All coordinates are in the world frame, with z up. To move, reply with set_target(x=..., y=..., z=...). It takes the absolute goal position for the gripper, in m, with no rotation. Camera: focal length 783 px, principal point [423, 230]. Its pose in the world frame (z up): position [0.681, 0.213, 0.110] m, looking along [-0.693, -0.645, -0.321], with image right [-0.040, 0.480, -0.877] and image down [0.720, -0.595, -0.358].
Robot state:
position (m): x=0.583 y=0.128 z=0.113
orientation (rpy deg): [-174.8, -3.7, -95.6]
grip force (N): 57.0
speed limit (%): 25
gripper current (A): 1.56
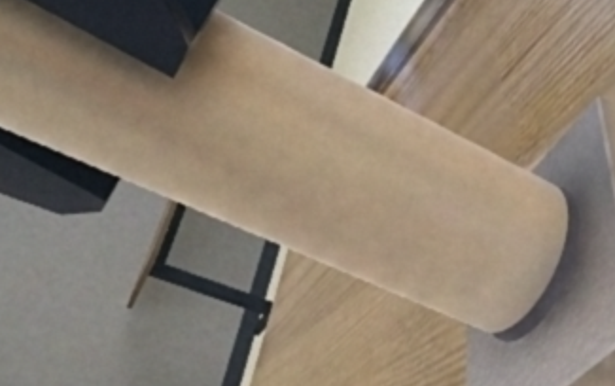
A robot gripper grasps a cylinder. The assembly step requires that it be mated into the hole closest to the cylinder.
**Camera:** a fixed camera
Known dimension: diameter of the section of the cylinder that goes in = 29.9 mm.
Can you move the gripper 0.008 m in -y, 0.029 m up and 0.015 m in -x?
set_target(x=0.568, y=0.120, z=0.142)
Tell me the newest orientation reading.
[-174.8, -3.7, -95.6]
